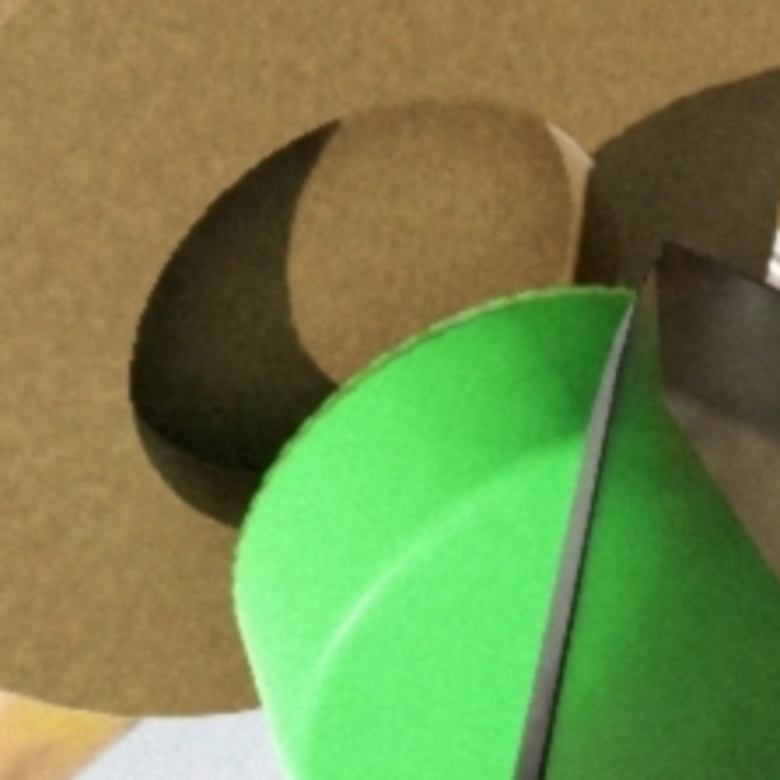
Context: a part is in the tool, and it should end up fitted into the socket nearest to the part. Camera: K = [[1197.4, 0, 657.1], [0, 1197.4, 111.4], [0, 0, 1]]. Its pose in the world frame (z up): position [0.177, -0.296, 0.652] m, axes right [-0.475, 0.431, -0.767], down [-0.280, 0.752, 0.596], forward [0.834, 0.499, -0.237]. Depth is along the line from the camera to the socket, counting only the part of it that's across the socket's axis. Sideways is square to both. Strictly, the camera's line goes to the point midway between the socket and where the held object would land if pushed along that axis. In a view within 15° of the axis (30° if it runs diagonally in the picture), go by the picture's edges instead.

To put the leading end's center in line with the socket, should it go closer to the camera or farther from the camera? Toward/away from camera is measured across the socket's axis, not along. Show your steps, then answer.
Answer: Leading end at (510, 508), socket at (401, 329)
Gap along the axis ≈ 13.7 mm
Pushed straight in, it lands at (422, 382)
Its miss has a component of 54.6 px farther from the camera
Scale that way ≈ 10.58 px/mm
Offset = 54.6 / 10.58 = 5.2 mm
Answer: Closer
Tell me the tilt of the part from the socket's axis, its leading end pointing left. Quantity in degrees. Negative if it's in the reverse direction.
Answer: -5
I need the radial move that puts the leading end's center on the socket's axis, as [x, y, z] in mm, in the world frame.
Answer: [-0.9, -5.0, -1.2]
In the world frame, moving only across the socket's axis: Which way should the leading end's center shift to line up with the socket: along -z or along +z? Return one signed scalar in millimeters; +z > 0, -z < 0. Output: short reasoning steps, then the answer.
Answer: Move right ≈ 0.9 mm, along [0.01, 0.06, -1.00]
Move farther from the camera ≈ -5.2 mm, along [0.18, 0.98, 0.06]
z: 0.9 × -1.0 + -5.2 × 0.06 = -1.2 mm
Answer: -1.2
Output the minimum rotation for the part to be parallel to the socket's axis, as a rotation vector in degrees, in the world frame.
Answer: [-1, -5, -1]
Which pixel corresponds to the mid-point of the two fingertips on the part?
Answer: (721, 586)
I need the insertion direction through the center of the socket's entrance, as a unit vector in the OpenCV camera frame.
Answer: [-0.54, -0.41, 0.73]
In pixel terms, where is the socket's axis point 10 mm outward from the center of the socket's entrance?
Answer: (464, 417)
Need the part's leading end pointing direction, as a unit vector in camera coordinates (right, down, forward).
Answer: [-0.47, -0.46, 0.76]
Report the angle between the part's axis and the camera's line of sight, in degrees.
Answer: 51 degrees
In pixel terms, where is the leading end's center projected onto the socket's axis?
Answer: (490, 453)
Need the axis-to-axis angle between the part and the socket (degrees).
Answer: 5 degrees
